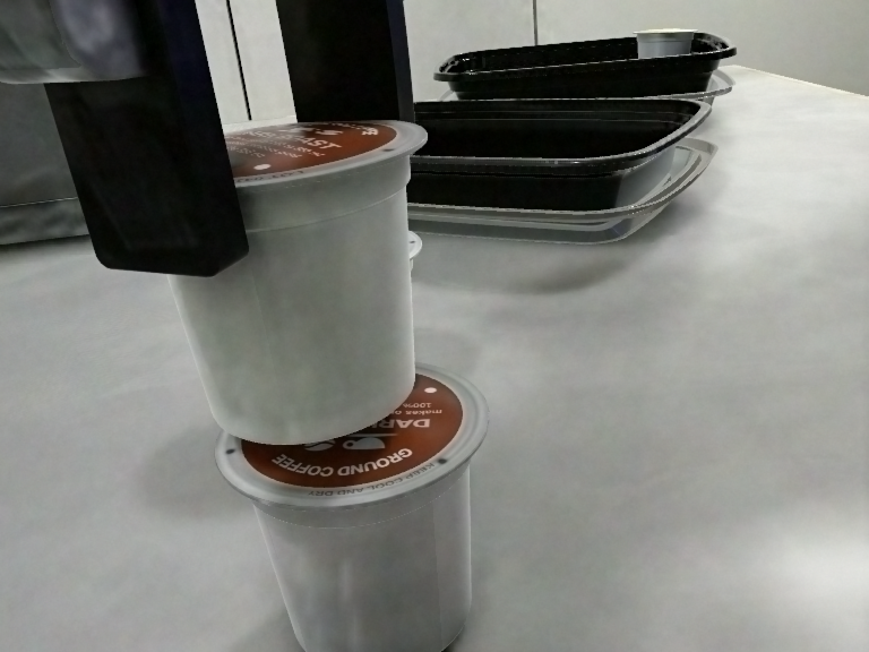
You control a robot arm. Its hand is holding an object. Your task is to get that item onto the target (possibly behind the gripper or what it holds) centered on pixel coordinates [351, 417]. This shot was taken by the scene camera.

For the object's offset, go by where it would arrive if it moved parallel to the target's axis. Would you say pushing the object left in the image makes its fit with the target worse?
Yes
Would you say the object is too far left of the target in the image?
Yes
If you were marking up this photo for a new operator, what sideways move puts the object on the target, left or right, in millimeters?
Right, 5.8 mm
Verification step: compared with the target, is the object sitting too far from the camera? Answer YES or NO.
YES
